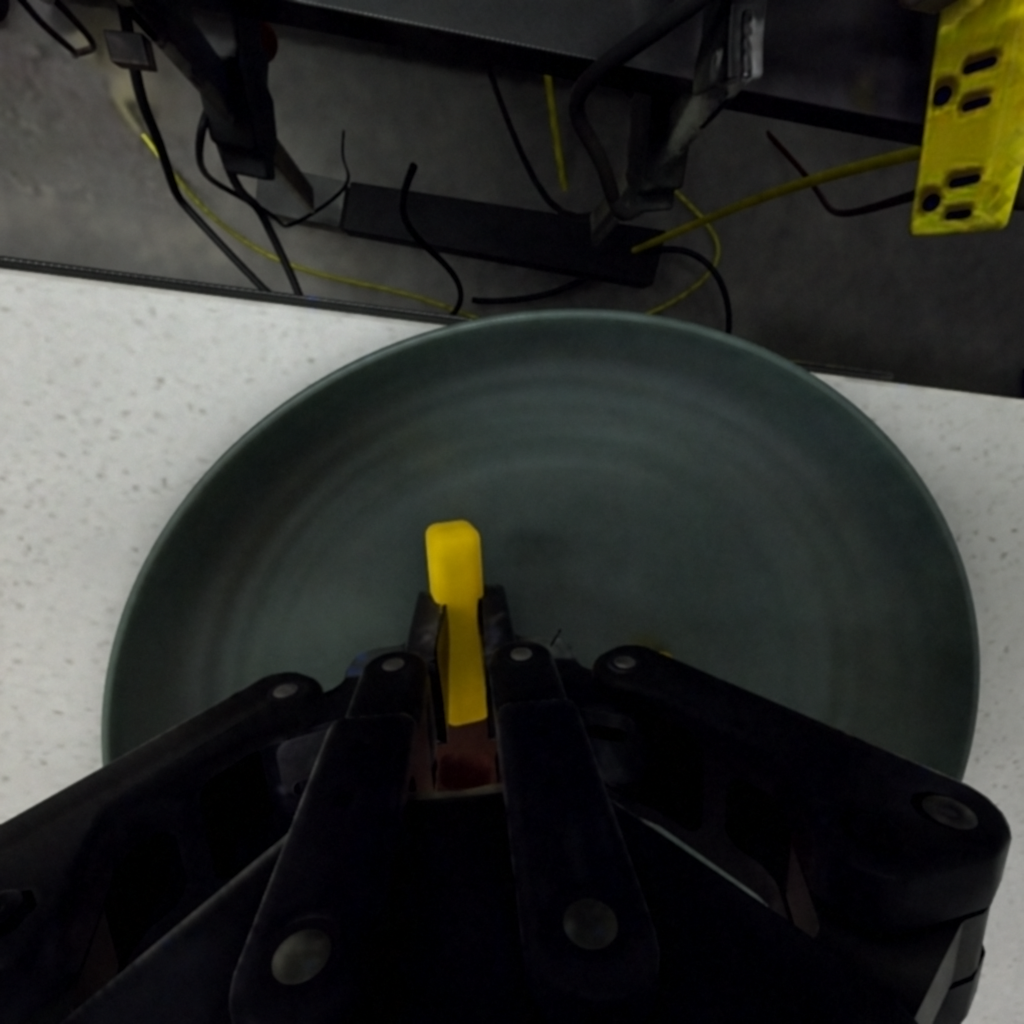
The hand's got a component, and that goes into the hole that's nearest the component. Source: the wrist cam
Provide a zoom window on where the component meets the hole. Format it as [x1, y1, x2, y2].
[320, 530, 600, 810]
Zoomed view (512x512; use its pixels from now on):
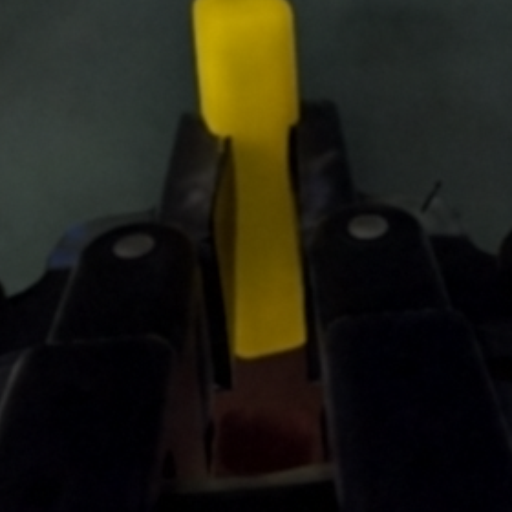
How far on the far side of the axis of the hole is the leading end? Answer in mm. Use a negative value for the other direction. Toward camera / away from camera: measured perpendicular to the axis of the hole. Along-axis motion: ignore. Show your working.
Leading end at (265, 336), hole at (266, 438)
Gap along the axis ≈ 13.1 mm
Pushed straight in, it lands at (262, 415)
Its miss has a component of 23.8 px away from the camera
Scale that way ≈ 4.48 px/mm
Offset = 23.8 / 4.48 = 5.3 mm
Answer: 5.3
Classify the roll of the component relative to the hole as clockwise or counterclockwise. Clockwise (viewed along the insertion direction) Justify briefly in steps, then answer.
Across its leading end, its midline runs from (228, 345) to (303, 328)
Matched to the hole, that would run from (227, 340) to (304, 333)
So it's rolled about 13° counterclockwise
Answer: counterclockwise
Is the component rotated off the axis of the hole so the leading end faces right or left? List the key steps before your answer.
Leading end at (265, 336)
50 mm back along its center line: (241, 11)
If it were straight, that would be at (279, 8)
The difference has a component of 37.7 px left
At about 7.45 px/mm, that's 37.7 / 7.45 = 5.1 mm
Its tail end leans asin(5.1 / 50) = 6° that way, so its leading end points right
Answer: right
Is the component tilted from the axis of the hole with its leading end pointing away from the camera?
yes
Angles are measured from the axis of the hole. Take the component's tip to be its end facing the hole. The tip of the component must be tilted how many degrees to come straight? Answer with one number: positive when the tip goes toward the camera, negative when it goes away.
+2°
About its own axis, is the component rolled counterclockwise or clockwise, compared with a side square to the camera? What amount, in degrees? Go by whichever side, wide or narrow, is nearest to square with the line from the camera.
counterclockwise, 11°
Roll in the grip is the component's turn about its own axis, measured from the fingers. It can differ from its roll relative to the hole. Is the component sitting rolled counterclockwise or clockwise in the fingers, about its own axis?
counterclockwise
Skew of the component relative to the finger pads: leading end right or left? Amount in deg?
0°
